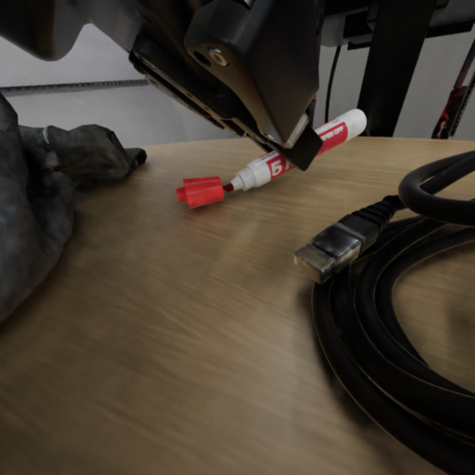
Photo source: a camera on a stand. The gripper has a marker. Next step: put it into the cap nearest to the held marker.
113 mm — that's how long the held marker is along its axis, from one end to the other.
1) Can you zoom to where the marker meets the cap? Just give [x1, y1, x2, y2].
[190, 120, 290, 220]
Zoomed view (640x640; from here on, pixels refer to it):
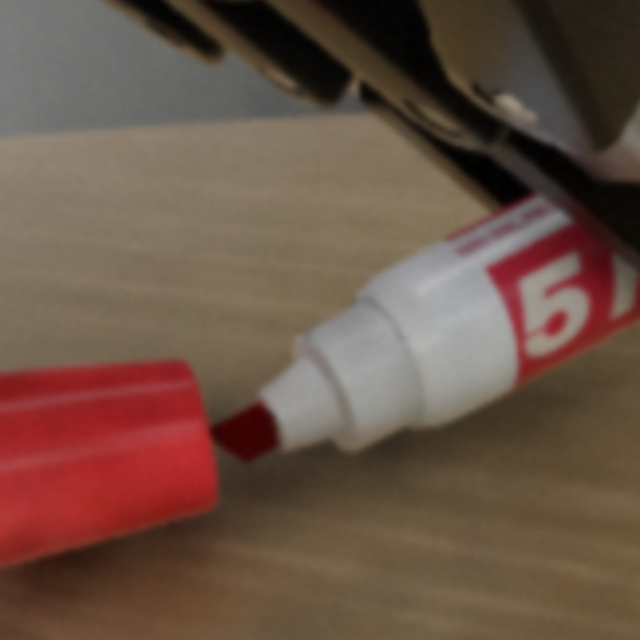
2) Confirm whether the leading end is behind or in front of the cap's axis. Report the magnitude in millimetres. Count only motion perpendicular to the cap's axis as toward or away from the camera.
Hard to tell from this view: somewhere between 11.0 mm in front and 0.0 mm. A closer look or another angle would help.
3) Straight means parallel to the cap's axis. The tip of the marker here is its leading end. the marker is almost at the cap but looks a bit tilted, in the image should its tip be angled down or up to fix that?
its tip should be angled up.
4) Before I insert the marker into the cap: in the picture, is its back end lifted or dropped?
Lifted
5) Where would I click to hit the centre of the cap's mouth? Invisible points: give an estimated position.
(197, 435)
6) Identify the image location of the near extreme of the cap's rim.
(209, 432)
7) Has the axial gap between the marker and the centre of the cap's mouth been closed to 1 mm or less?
Yes
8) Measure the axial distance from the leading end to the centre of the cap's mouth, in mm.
0.8
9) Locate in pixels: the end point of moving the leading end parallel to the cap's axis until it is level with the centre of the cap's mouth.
(205, 447)
